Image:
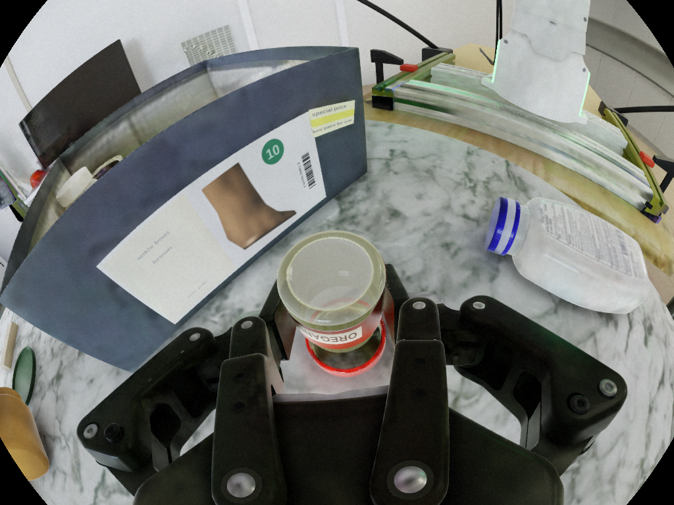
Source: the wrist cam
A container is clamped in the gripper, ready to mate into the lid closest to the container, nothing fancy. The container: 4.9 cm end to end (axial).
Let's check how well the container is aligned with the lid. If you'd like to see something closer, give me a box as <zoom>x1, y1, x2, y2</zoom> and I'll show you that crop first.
<zoom>230, 230, 410, 410</zoom>
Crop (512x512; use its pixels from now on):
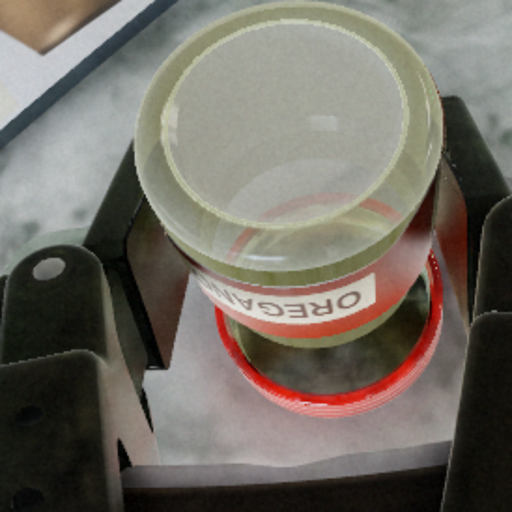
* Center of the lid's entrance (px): x=326, y=292
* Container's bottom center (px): x=314, y=248
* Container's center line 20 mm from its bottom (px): x=303, y=203
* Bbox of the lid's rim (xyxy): [223, 198, 433, 395]
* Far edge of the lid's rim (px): x=299, y=202
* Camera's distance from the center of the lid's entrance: 14.4 cm
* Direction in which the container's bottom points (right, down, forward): [0.10, 0.59, 0.80]
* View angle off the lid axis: 20.0°
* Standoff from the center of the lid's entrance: 1.0 mm
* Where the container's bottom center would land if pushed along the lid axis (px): x=315, y=250
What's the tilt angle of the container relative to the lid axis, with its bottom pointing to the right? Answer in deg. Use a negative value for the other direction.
-1.2
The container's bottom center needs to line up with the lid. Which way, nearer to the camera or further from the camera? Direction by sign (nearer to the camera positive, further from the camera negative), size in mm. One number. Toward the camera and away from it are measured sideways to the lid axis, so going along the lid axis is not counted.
9.1
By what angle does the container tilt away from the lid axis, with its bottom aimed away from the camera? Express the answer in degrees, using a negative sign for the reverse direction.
0.5
